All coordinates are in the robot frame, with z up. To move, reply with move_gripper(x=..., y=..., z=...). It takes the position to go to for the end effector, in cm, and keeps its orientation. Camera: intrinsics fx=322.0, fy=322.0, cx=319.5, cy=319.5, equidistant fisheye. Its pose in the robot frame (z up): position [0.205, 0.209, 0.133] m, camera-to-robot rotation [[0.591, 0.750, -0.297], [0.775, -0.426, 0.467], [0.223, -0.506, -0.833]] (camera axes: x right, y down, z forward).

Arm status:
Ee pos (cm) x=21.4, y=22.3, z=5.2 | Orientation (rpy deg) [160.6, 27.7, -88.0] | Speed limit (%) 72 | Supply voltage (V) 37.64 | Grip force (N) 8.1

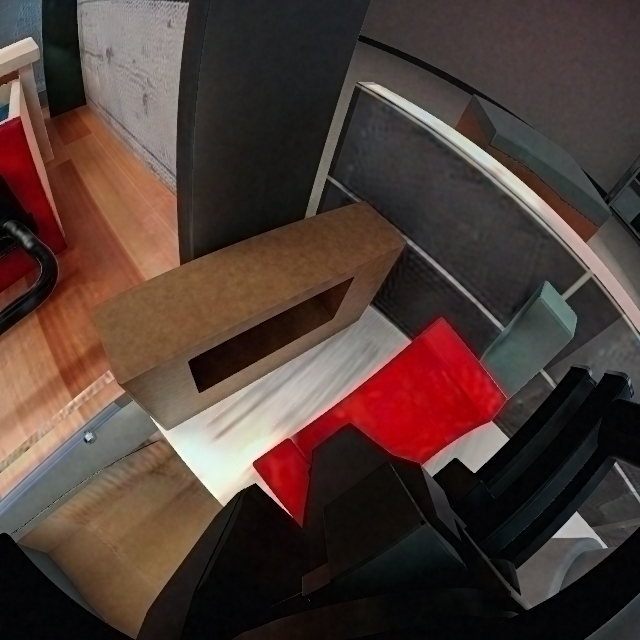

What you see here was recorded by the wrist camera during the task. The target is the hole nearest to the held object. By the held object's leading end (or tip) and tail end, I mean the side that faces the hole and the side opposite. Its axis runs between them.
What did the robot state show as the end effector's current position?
x=21.4, y=22.3, z=5.2
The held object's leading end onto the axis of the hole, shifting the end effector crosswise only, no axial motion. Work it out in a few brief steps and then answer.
Now at x=21.4, y=22.3, z=5.2
Move by x=0.0, y=0.0, z=-1.7
x: 21.4 + 0.0 = 21.4
y: 22.3 + 0.0 = 22.3
z: 5.2 - 1.7 = 3.5
Answer: move_gripper(x=21.4, y=22.3, z=3.5)
